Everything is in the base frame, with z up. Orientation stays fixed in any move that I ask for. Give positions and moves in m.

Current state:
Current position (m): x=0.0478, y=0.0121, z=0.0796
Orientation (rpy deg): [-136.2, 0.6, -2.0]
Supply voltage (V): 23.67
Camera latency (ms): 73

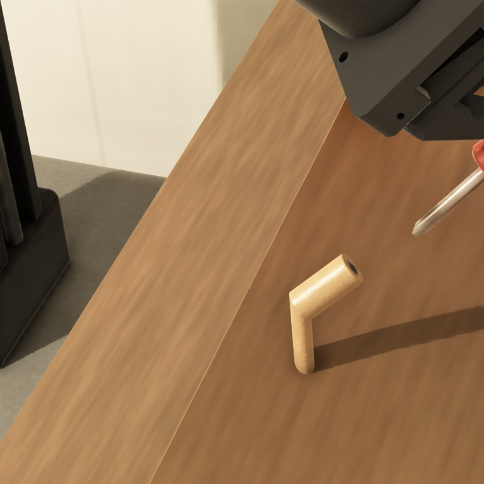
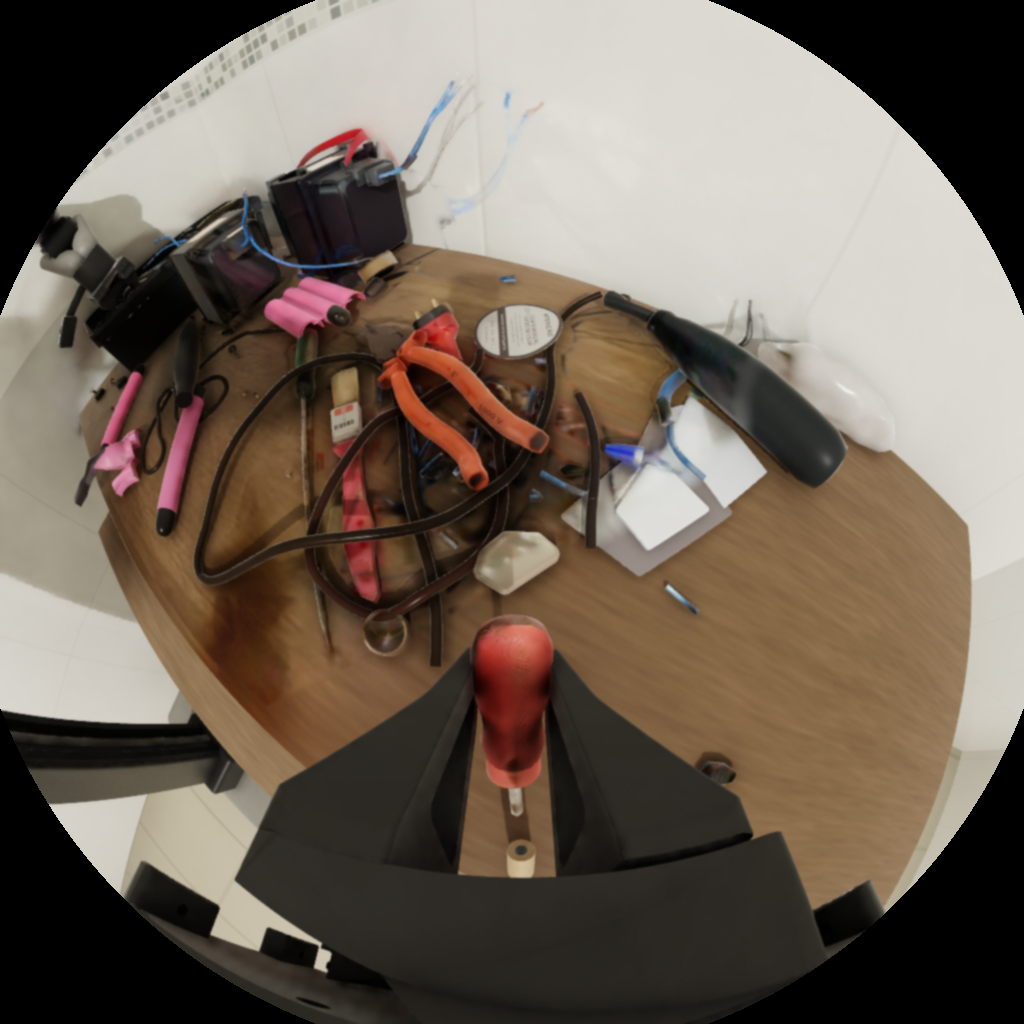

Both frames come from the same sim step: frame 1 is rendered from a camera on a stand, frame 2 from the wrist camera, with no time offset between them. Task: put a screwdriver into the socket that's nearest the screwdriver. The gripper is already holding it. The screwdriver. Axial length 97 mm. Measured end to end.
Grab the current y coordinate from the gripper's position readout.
0.0121 m
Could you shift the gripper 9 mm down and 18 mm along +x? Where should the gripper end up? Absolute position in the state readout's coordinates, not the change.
x=0.0658, y=0.0121, z=0.0706
